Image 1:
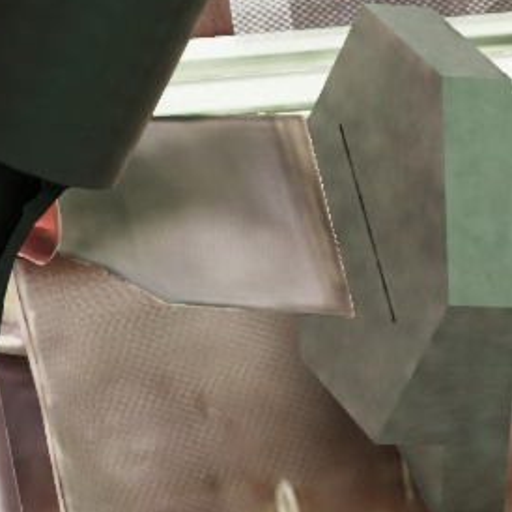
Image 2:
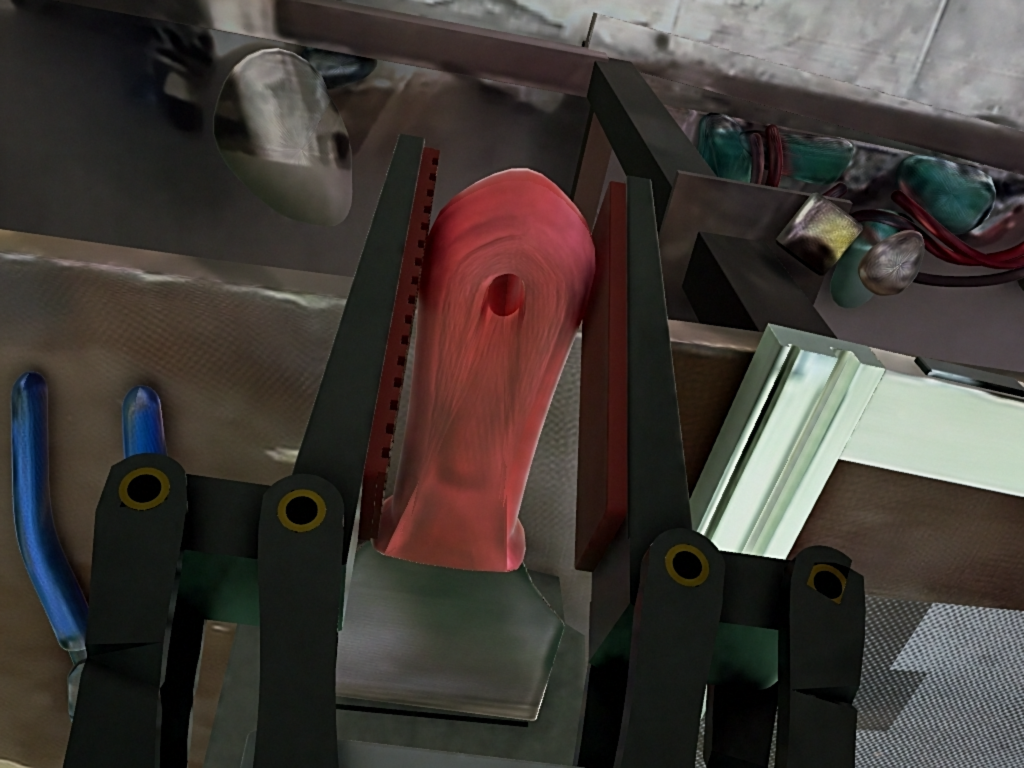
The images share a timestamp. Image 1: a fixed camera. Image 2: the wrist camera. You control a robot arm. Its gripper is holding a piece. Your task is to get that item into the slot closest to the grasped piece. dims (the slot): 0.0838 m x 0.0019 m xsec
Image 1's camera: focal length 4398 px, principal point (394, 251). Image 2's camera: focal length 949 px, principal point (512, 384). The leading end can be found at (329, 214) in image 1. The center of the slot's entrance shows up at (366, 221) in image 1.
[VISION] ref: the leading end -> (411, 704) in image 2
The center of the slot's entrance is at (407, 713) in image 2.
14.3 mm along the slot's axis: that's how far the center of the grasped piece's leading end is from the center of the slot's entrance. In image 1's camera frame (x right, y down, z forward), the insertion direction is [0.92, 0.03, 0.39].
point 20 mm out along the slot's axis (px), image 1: (310, 219)
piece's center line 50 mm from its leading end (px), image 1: (184, 210)
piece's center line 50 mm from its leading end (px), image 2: (427, 630)
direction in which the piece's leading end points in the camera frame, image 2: [-0.17, 0.67, 0.72]
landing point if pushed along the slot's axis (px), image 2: (407, 721)
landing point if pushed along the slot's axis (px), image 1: (369, 215)
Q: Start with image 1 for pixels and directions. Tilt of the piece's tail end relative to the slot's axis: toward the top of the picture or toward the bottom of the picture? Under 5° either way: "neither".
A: neither
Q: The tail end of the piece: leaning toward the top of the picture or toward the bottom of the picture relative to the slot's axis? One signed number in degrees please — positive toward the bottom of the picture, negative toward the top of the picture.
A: 1
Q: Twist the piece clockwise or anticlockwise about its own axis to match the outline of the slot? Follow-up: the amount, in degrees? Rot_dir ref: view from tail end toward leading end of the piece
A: anticlockwise, 2°
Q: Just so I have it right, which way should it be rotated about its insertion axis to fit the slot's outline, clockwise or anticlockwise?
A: Anticlockwise
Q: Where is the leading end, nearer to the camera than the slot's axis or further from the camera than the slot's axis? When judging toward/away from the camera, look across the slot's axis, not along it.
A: nearer
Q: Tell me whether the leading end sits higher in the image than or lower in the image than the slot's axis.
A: higher
